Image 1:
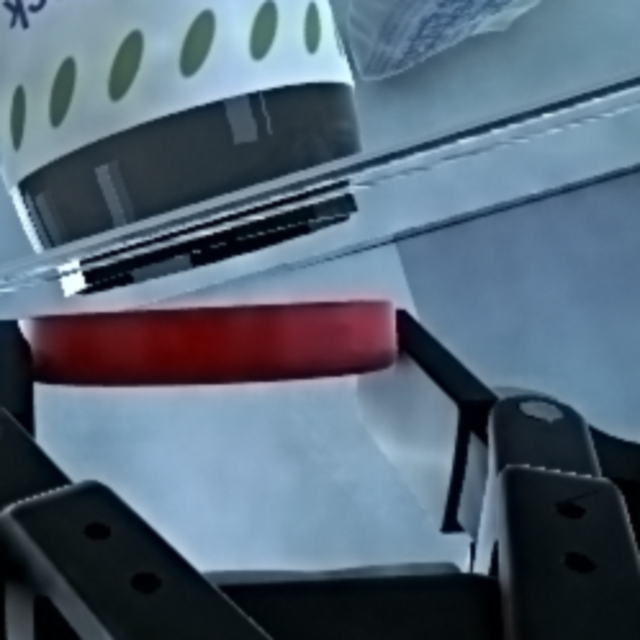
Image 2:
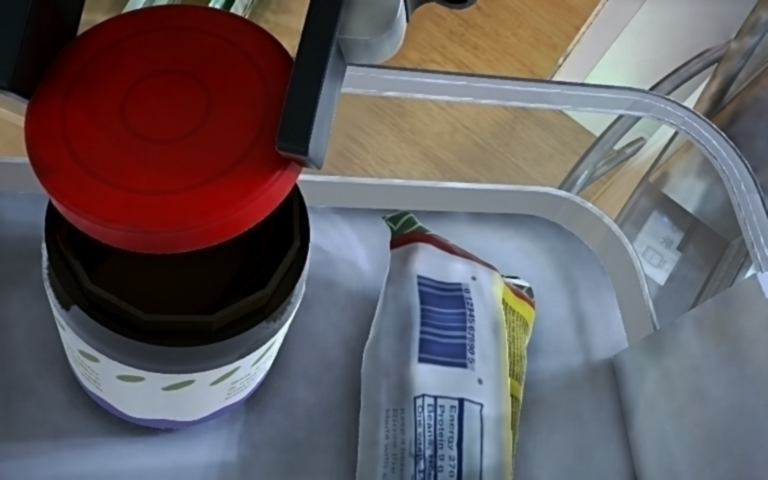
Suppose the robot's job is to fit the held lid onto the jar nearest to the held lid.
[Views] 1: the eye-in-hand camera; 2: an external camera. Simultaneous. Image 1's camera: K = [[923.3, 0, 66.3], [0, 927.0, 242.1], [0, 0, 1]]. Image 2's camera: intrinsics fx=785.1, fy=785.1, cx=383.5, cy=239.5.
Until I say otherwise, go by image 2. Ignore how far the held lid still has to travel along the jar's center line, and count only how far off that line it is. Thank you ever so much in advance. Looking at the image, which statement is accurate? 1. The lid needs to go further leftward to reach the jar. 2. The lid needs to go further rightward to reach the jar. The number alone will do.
2

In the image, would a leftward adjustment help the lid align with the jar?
No

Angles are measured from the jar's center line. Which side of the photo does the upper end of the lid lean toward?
The left.

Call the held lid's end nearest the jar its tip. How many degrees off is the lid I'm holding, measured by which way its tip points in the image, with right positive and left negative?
12.0°

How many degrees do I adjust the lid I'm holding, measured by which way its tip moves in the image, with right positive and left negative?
-12.0°

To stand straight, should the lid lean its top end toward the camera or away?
toward

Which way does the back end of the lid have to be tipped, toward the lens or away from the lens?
Toward the lens

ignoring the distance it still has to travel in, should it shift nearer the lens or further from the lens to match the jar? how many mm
nearer the lens, 16 mm
